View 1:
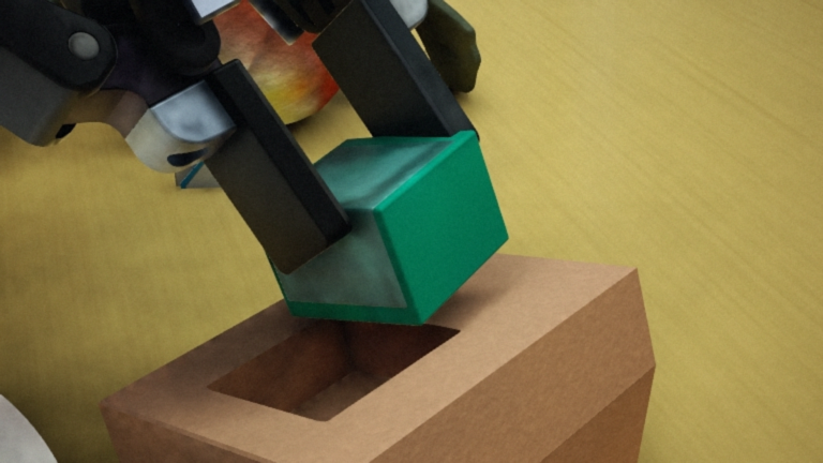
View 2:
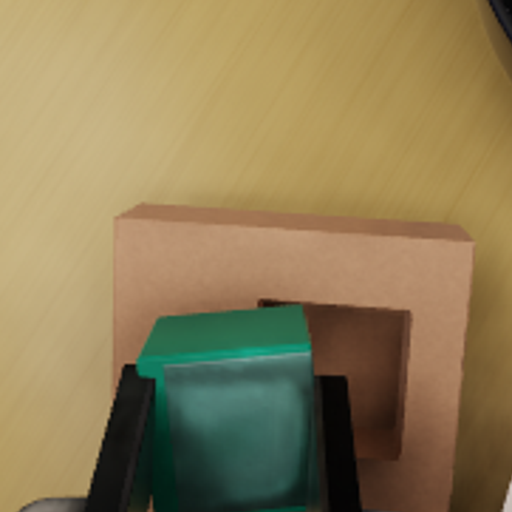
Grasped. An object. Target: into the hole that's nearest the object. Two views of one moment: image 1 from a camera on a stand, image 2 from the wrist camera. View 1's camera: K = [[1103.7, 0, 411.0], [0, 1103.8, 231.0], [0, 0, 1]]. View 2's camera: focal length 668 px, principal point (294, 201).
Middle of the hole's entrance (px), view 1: (331, 359)
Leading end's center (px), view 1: (400, 278)
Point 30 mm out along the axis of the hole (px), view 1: (290, 218)
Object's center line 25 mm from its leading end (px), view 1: (360, 170)
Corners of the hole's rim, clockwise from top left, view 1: (203, 387), (338, 308), (463, 330), (323, 423)
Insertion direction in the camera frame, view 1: [0.24, 0.92, 0.31]
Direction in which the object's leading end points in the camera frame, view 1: [0.31, 0.87, 0.38]
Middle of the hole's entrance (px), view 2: (329, 380)
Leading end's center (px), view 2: (237, 382)
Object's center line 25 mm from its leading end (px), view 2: (232, 437)
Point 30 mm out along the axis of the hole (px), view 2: (327, 444)
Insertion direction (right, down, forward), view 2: [0.07, -0.15, 0.99]
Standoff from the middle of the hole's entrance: 8 mm
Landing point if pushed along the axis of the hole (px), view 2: (242, 368)
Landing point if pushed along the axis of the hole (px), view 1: (410, 313)

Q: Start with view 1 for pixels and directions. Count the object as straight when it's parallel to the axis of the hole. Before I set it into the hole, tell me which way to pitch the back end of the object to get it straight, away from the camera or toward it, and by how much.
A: Away from the camera by 4°

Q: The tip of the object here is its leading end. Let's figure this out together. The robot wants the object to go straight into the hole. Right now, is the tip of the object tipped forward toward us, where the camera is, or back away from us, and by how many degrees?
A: Back away from us, 4 degrees.

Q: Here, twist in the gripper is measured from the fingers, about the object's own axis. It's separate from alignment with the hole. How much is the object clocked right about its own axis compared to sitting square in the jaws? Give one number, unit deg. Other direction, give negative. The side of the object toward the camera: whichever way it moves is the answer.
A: 8

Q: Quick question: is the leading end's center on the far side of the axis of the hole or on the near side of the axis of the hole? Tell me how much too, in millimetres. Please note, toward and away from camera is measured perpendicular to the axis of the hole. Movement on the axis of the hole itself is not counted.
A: Far side, 12 mm

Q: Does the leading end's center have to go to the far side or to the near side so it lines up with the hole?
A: Near side

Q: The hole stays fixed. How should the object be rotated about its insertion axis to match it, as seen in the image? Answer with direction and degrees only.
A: clockwise 7 degrees

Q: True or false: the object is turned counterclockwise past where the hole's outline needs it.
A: True
